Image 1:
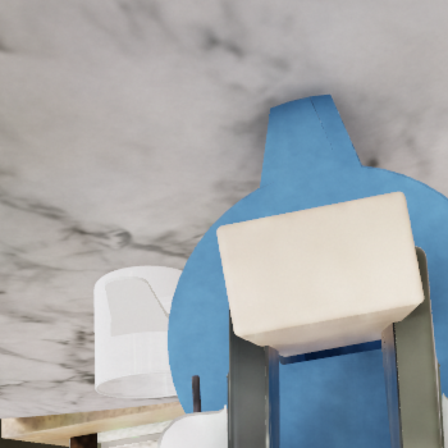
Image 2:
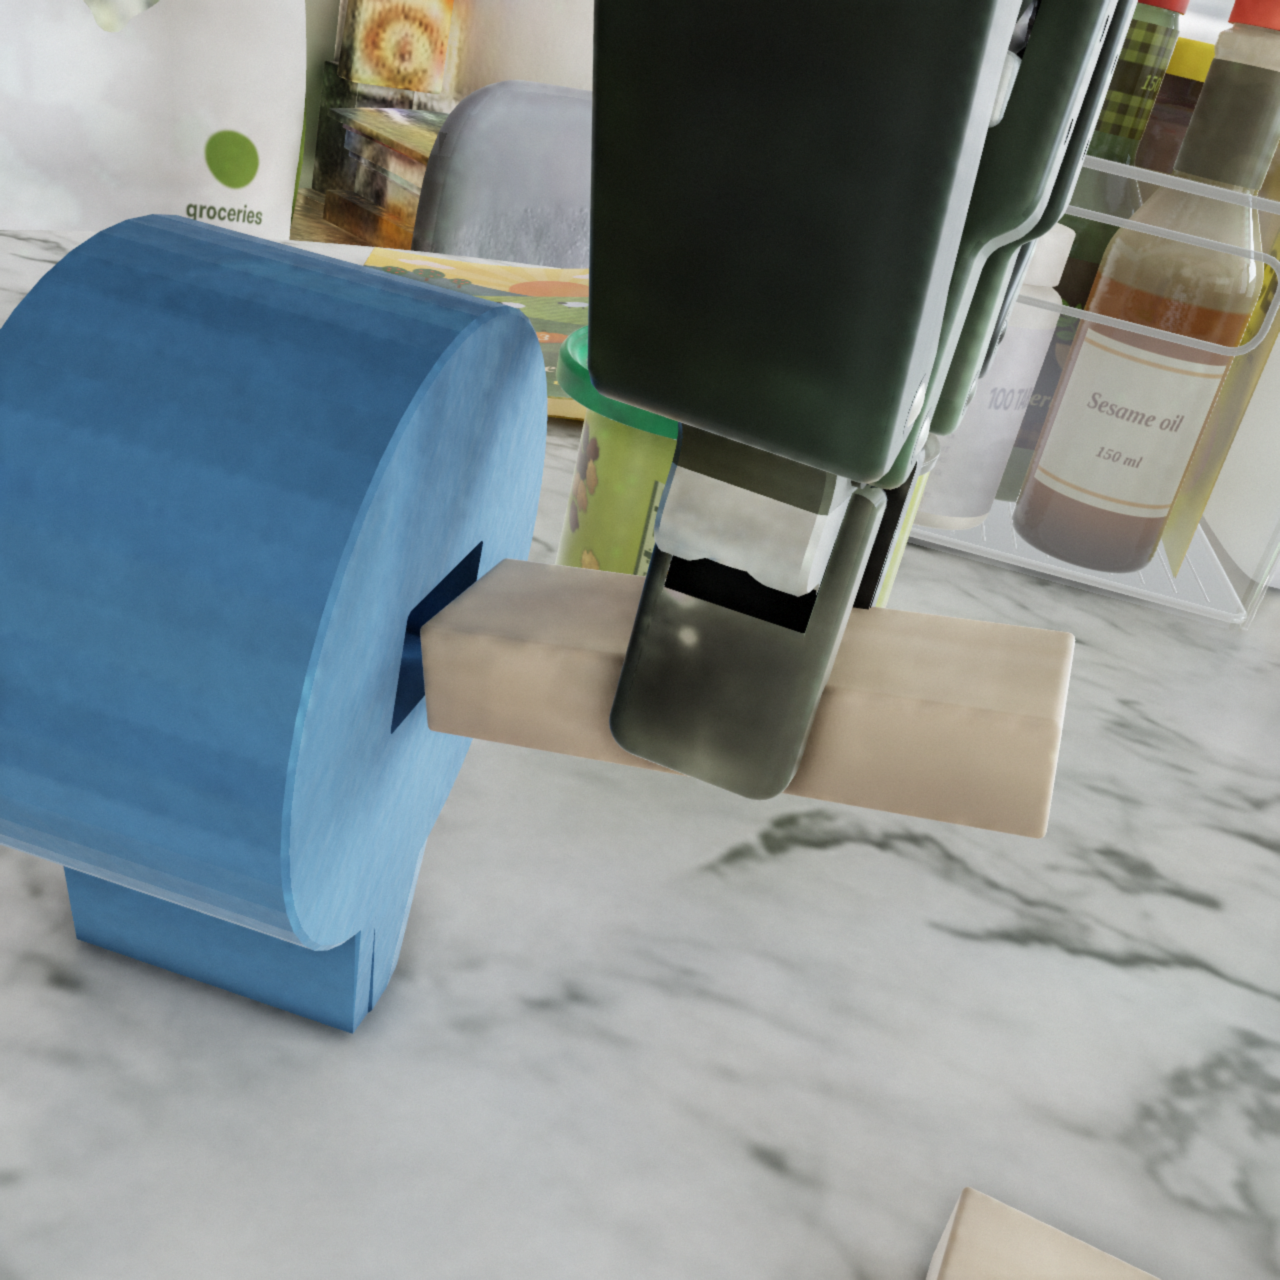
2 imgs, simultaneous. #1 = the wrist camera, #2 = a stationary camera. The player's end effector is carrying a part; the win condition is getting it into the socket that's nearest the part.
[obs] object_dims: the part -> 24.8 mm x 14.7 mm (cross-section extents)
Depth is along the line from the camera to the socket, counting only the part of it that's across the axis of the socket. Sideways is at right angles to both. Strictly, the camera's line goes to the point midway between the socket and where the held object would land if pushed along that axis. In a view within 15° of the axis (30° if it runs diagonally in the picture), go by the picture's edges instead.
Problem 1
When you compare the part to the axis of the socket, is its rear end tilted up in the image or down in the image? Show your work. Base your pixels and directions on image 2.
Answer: Leading end at (465, 640)
50 mm back along its center line: (841, 698)
If it were straight, that would be at (833, 752)
The difference has a component of 52.5 px up in the image
At about 8.08 px/mm, that's 52.5 / 8.08 = 6.5 mm
Its rear end leans asin(6.5 / 50) = 7° that way, so its leading end points down in the image
So: Up
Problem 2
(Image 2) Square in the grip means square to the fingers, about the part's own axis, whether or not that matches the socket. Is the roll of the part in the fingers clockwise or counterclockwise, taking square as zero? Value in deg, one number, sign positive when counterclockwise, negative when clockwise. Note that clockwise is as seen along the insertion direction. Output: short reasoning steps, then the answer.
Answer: Across its leading end, its midline runs from (462, 588) to (469, 689)
Square in the fingers, that would run from (465, 586) to (465, 692)
So it's rolled about 8° counterclockwise
So: 8
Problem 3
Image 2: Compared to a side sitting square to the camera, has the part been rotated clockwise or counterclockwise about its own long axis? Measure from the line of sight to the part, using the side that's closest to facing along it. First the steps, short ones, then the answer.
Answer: Across its leading end, its midline runs from (462, 588) to (469, 689)
Square to the camera, that would run from (474, 585) to (457, 695)
So it's rolled about 28° counterclockwise
So: Counterclockwise
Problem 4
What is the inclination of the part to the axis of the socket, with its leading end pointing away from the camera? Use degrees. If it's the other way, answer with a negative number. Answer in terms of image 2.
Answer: 12
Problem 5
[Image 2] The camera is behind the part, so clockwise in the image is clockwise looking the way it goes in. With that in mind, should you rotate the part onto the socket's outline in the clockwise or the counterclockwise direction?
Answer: Rotate it in the clockwise direction.
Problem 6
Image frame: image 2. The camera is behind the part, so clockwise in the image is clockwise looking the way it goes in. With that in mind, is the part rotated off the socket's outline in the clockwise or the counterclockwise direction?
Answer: It's rotated off in the counterclockwise direction.
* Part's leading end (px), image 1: (327, 318)
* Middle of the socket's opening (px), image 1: (329, 322)
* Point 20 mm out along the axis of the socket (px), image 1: (315, 297)
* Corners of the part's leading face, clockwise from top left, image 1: (271, 298), (372, 279), (383, 339), (282, 357)
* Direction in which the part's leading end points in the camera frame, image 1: [0.06, 0.03, 1.00]
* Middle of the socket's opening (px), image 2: (439, 632)
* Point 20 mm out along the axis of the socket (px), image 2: (582, 676)
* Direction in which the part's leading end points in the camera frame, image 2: [-0.94, -0.14, 0.31]
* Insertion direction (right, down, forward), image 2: [-0.95, -0.29, 0.12]
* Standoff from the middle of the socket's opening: 3.7 mm
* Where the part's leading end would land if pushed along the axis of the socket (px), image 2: (439, 632)
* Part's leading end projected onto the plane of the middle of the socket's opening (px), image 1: (329, 323)
